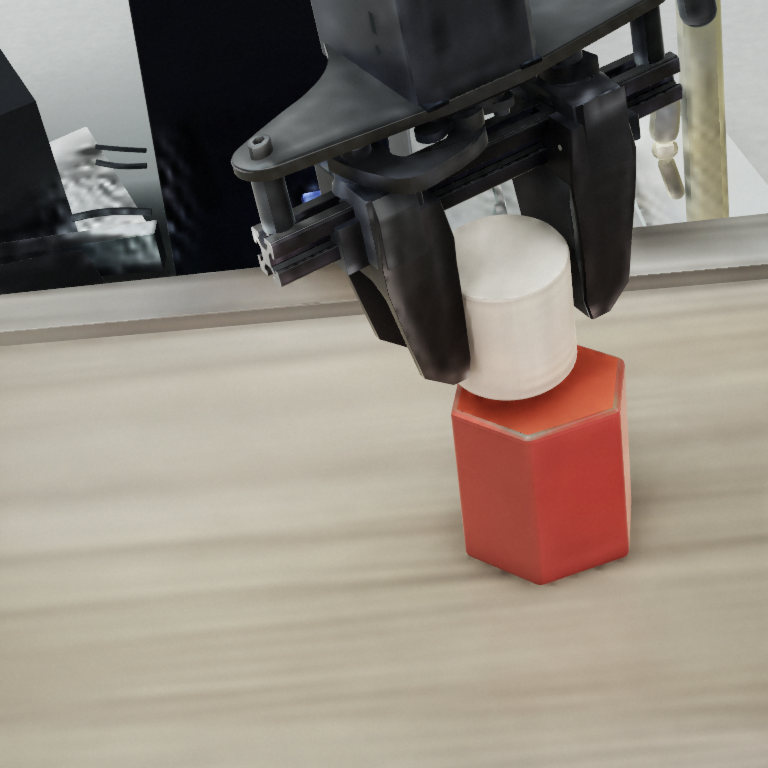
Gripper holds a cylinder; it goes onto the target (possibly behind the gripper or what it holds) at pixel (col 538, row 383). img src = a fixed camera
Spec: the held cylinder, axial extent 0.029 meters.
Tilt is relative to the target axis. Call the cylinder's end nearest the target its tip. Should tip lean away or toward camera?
toward
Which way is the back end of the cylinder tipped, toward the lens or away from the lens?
Toward the lens
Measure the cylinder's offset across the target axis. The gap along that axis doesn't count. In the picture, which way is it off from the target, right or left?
left
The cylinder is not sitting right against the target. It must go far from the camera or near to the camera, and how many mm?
Near to the camera, by 3.1 mm.
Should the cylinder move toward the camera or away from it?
toward
